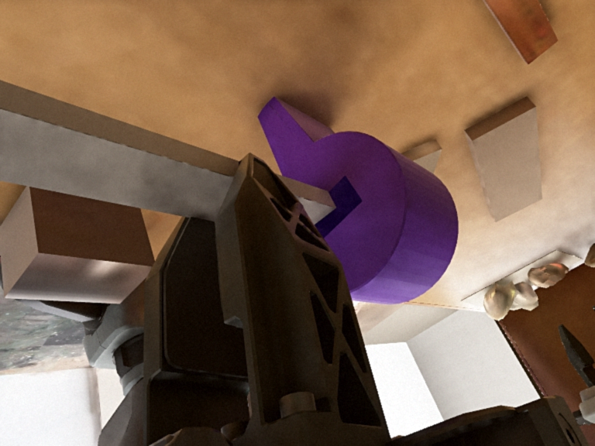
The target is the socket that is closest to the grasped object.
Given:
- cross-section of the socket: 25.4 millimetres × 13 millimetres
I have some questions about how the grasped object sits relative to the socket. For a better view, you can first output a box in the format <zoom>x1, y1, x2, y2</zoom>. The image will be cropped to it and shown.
<zoom>100, 20, 440, 360</zoom>
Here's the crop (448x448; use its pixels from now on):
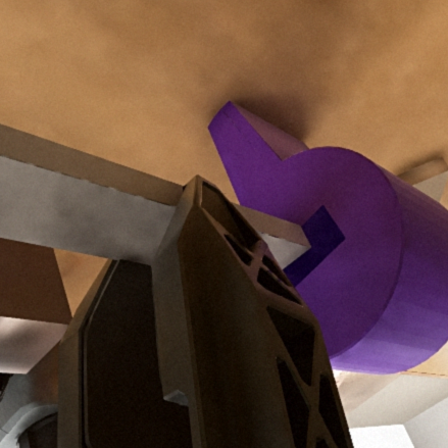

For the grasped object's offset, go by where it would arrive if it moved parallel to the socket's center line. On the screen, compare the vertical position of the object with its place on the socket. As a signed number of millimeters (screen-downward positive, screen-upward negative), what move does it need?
-3.1 mm

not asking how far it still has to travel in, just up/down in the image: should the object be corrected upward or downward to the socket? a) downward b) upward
b

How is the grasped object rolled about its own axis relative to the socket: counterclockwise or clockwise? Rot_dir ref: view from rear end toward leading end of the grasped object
Clockwise

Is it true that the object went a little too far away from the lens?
Yes

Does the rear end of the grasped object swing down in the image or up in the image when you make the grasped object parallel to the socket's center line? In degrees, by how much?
Up, 1°

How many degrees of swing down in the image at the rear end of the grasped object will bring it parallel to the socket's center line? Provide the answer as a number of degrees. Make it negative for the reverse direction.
-1

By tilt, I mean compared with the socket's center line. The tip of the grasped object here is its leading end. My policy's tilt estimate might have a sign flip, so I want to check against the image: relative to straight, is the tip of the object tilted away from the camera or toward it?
The tip is tilted away from the camera.

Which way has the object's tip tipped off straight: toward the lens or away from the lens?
Away from the lens, by 4°.
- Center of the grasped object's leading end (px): x=279, y=257
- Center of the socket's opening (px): x=302, y=252
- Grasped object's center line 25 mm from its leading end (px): x=219, y=240
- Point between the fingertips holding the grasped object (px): x=157, y=216
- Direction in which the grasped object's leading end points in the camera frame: [0.61, 0.15, 0.77]
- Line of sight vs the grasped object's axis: 38°
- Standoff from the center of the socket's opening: 1.7 mm
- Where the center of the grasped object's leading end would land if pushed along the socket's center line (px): x=283, y=258
